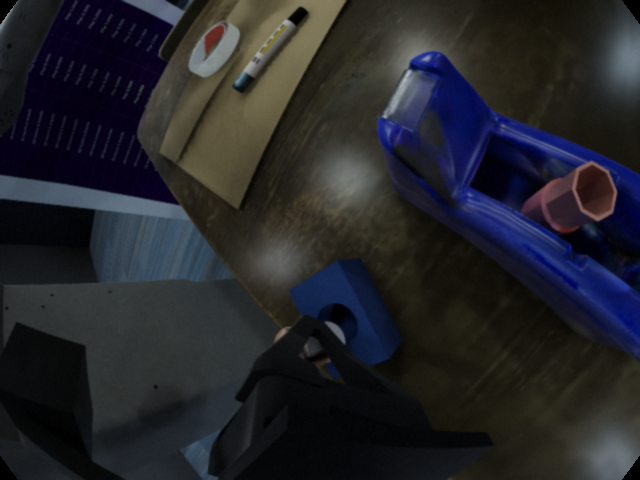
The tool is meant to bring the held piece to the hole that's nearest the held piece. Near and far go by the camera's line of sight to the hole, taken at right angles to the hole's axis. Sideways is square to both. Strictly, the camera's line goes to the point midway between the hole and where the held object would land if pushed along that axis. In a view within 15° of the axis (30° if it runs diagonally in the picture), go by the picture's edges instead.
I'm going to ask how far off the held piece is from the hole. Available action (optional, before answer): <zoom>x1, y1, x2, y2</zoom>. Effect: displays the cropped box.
<zoom>260, 250, 390, 380</zoom>
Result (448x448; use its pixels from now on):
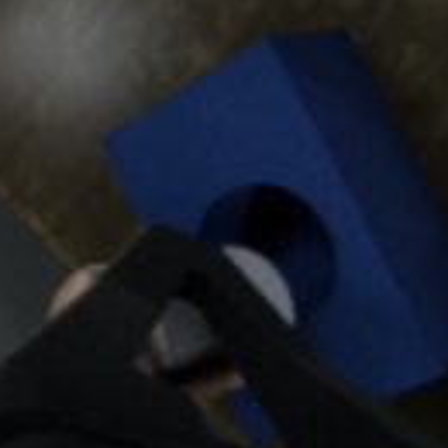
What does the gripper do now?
Swing the held piece's back end 10.0° down in the image and 3.4° towards the camera, pivoting on its leading end. Move the held piece 6.4 mm up in the image and 5.2 mm towards the camera. Then slide it straight in.
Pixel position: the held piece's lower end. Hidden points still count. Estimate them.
(237, 314)
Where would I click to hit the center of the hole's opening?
(263, 259)
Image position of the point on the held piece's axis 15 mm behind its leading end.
(185, 327)
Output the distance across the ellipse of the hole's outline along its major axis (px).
155
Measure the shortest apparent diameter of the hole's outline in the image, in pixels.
135
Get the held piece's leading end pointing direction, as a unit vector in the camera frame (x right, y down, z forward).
[0.61, 0.14, 0.78]
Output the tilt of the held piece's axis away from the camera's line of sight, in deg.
37.6
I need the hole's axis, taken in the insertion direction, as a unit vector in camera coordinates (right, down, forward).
[0.49, 0.04, 0.87]
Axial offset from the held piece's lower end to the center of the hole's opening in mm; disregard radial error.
9.7 mm
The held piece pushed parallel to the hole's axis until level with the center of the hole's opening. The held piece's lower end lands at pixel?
(260, 299)
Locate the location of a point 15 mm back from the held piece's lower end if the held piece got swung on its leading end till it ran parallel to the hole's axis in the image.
(195, 339)
